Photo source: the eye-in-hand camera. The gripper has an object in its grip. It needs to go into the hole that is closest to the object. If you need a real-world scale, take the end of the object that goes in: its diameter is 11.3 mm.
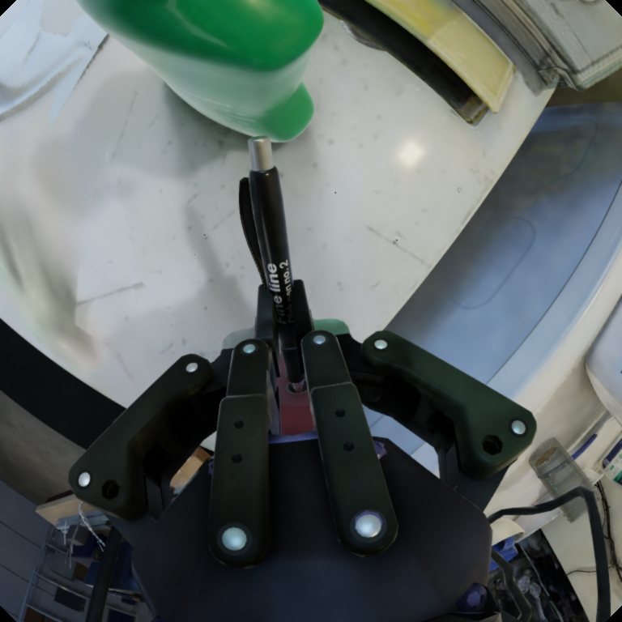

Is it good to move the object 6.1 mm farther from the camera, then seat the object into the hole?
Not yet. Swing the object's tail end 20° farther from the camera, pivoting on its leading end. Then make that move, and push it straight in.
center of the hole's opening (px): (298, 386)
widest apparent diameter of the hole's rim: 21 px
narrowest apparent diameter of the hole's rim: 13 px
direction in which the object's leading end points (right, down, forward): [0.06, 0.71, 0.71]
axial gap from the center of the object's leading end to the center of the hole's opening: 0.5 mm
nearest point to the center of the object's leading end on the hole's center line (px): (298, 385)
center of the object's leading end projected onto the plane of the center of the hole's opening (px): (298, 392)
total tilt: 20°
